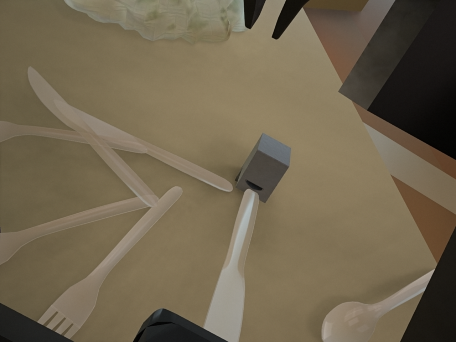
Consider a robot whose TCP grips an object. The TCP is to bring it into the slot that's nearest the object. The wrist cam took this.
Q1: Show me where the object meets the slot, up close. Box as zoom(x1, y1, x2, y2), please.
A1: zoom(200, 140, 300, 240)
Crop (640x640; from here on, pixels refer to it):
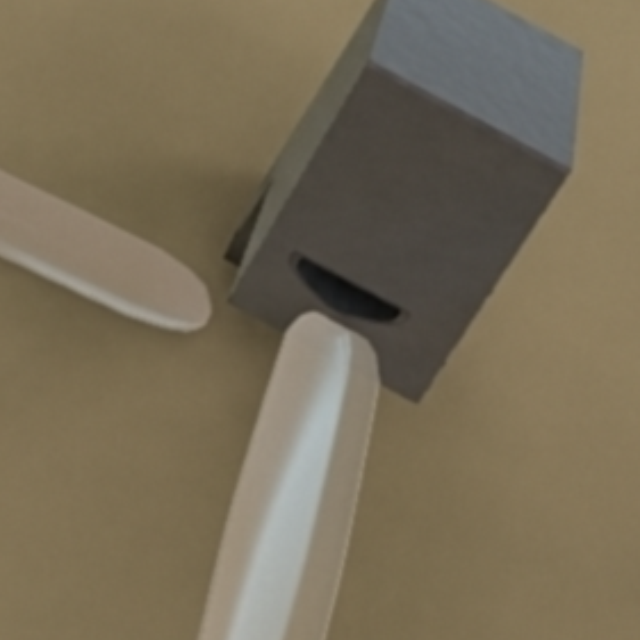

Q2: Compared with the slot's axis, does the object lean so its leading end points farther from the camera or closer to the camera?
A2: farther

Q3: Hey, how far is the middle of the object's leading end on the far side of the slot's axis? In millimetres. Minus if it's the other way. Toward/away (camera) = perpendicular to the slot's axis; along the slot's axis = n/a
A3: +4

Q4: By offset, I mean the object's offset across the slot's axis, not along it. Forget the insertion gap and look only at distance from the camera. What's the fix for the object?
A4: Move it toward the camera.

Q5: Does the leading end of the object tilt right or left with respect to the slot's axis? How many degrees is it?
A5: left, 1°
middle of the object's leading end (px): (337, 325)
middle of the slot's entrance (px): (343, 296)
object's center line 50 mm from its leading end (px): (281, 557)
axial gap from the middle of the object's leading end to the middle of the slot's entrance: 1 mm
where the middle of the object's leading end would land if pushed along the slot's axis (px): (338, 322)
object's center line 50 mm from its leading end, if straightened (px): (269, 572)
